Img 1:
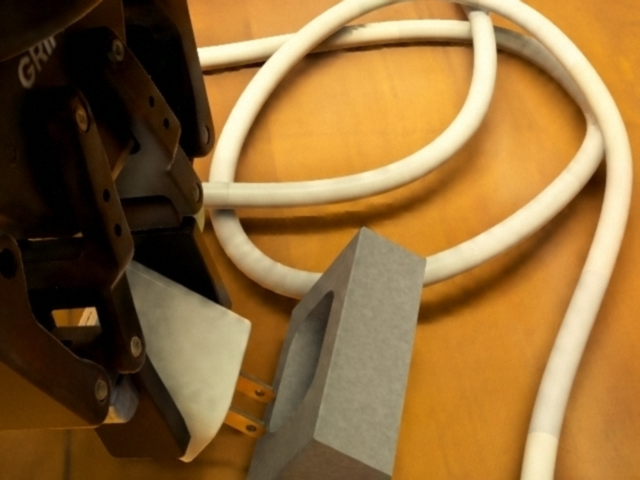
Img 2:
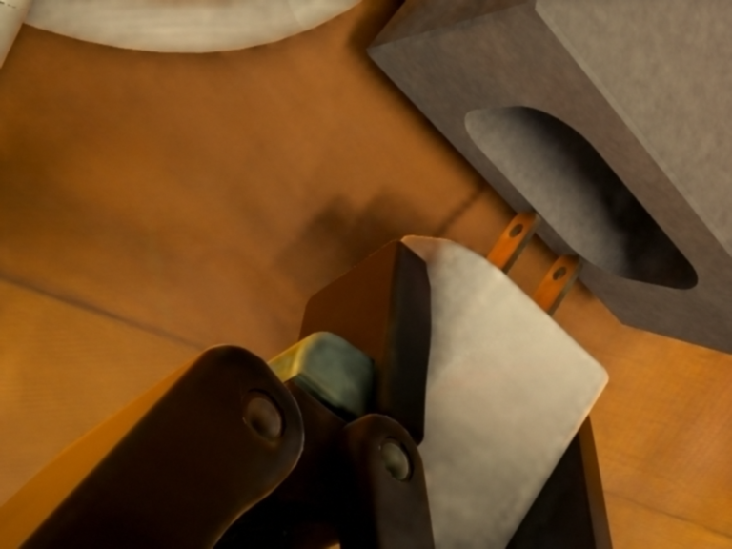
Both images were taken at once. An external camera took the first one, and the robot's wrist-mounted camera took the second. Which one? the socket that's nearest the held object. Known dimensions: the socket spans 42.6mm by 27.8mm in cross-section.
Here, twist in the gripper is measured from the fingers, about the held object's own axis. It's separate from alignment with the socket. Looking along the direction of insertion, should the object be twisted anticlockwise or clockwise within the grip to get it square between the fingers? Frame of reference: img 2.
clockwise
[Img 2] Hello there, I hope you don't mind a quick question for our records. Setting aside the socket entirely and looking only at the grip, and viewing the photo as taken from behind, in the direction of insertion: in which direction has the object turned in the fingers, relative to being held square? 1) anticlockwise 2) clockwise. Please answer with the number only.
1
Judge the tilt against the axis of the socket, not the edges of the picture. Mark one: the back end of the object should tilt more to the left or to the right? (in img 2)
left
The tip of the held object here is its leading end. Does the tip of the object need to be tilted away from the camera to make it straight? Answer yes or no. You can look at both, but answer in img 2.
no
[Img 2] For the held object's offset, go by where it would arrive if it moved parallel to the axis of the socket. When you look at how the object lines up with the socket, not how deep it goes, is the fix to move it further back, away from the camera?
No
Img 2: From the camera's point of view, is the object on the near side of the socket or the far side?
The far side.
